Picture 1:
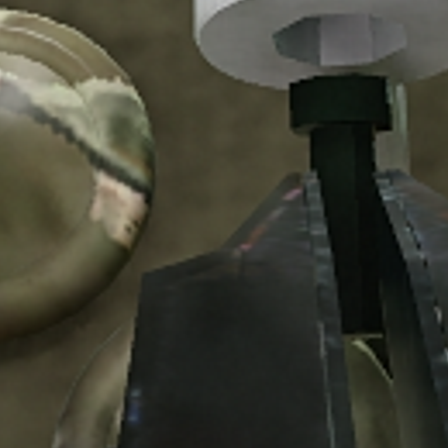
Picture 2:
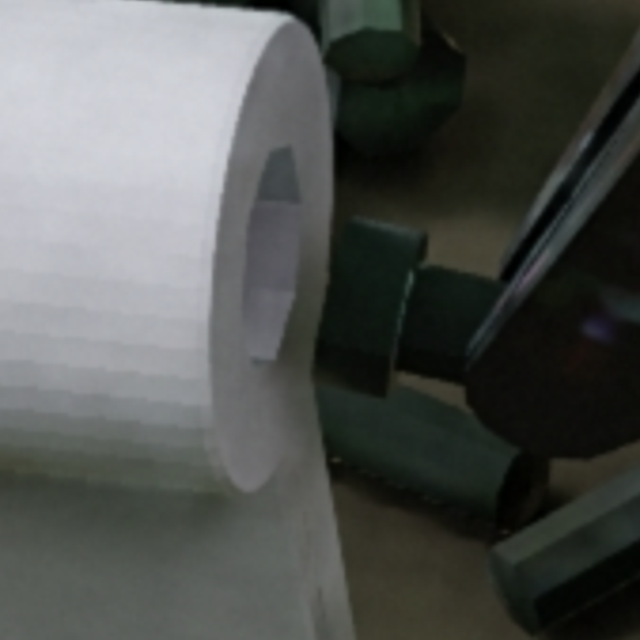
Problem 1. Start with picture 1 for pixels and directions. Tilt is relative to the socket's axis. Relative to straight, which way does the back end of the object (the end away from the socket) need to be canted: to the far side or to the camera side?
Camera side
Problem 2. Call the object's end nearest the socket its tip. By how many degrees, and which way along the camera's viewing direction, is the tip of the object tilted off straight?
10.4° toward the camera
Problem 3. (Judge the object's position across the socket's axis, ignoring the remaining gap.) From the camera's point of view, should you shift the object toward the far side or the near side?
The near side
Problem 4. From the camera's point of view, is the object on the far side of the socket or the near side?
The far side
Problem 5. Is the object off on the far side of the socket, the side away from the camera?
Yes
